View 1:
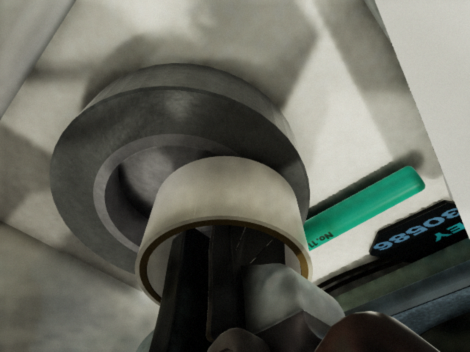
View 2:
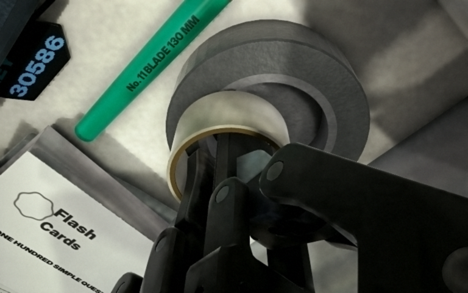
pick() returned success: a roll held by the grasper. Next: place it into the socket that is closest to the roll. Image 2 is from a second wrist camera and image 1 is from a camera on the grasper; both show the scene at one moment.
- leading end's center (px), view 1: [226, 215]
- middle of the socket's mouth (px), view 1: [182, 210]
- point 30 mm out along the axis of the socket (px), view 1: [165, 295]
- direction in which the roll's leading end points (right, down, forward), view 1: [0.00, -0.60, 0.80]
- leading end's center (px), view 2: [231, 141]
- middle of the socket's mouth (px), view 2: [266, 137]
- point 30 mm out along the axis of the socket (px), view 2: [271, 188]
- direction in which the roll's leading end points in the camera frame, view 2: [0.01, -0.58, 0.81]
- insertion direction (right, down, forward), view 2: [0.02, -0.59, 0.81]
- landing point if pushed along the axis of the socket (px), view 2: [232, 138]
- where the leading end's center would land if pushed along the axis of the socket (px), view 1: [226, 210]
